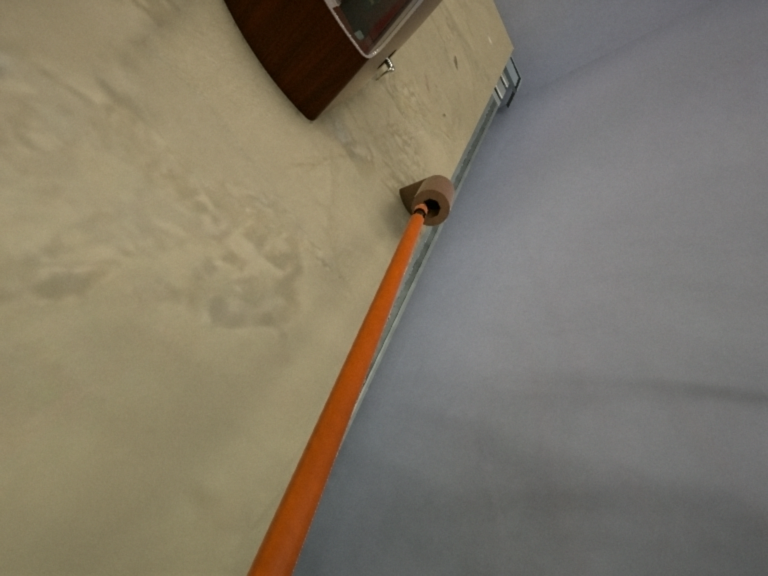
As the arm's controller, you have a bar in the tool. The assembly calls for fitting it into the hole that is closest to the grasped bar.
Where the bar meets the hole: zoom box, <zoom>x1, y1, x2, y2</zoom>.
<zoom>370, 150, 470, 250</zoom>
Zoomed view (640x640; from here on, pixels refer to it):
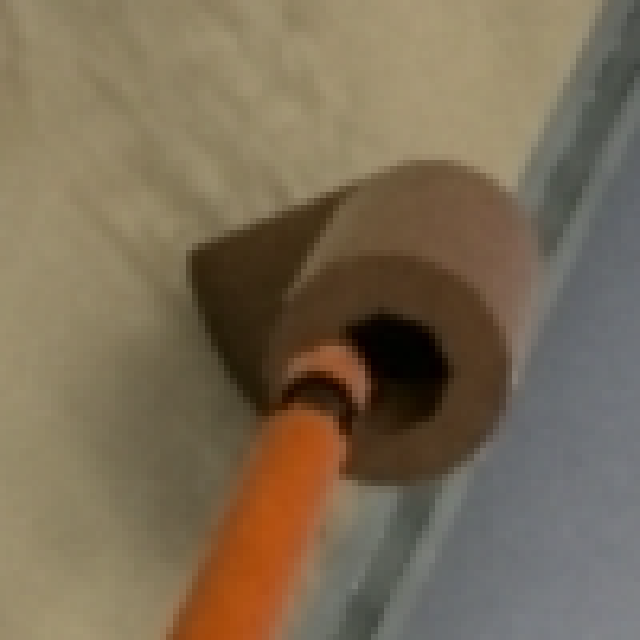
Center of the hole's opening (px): (386, 374)
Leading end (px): (337, 360)
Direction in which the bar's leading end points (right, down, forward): [0.25, -0.57, 0.78]
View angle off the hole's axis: 22 deg
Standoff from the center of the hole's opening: 10.8 mm
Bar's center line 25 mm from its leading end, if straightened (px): (297, 445)
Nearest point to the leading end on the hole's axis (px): (372, 408)
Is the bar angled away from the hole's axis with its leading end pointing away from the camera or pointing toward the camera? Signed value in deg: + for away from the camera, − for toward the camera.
-1
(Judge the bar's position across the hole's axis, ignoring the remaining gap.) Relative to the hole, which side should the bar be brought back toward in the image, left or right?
Right
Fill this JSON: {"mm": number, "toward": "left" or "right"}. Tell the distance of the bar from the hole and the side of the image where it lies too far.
{"mm": 5.8, "toward": "left"}
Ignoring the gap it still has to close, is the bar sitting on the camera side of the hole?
Yes
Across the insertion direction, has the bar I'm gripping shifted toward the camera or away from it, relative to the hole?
It has shifted toward the camera.
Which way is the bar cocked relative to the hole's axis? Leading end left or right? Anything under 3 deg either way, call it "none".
none
